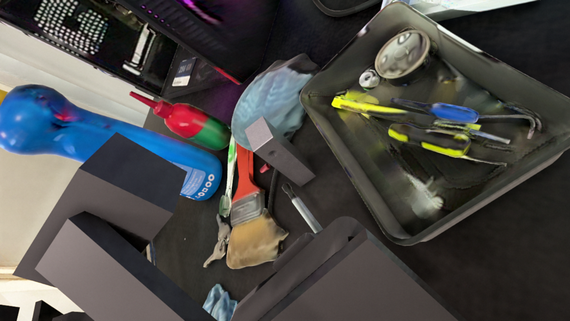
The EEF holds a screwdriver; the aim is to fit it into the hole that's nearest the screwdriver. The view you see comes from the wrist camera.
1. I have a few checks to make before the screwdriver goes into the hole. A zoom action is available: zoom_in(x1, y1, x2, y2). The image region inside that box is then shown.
zoom_in(230, 120, 330, 220)
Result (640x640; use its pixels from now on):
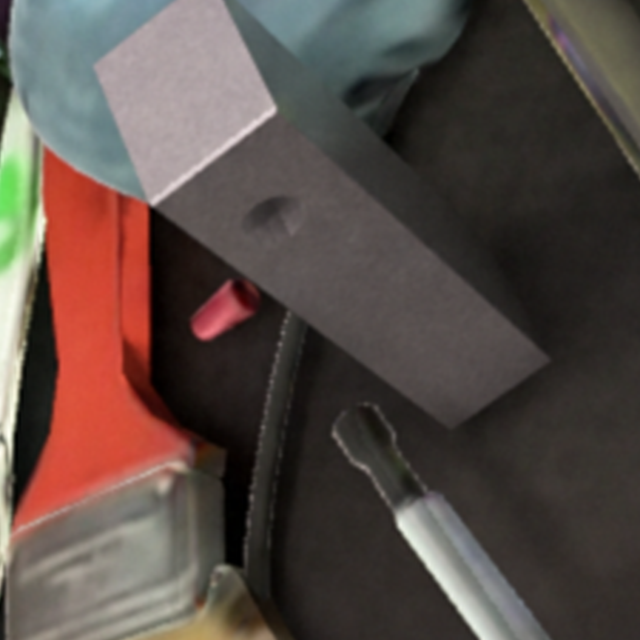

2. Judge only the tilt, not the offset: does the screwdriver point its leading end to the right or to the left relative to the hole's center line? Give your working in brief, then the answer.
Leading end at (351, 416)
30 mm back along its center line: (498, 615)
If it were straight, that would be at (448, 627)
The difference has a component of 51.2 px to the right
At about 9.12 px/mm, that's 51.2 / 9.12 = 5.6 mm
Its tail end leans asin(5.6 / 30) = 11° that way, so its leading end points to the left
So: left

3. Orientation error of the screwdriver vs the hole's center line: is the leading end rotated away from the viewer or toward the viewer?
toward

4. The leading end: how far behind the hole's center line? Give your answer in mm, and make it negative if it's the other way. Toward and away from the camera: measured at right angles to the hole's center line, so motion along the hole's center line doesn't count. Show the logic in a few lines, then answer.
Leading end at (351, 416), hole at (273, 221)
Gap along the axis ≈ 25.0 mm
Pushed straight in, it lands at (283, 268)
Its miss has a component of 47.4 px away from the viewer
Scale that way ≈ 5.08 px/mm
Offset = 47.4 / 5.08 = 9.3 mm
So: 9.3
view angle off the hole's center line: 49 deg
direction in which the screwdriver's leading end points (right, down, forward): [-0.55, -0.69, 0.48]
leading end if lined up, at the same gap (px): (342, 371)
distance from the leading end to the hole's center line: 9.4 mm
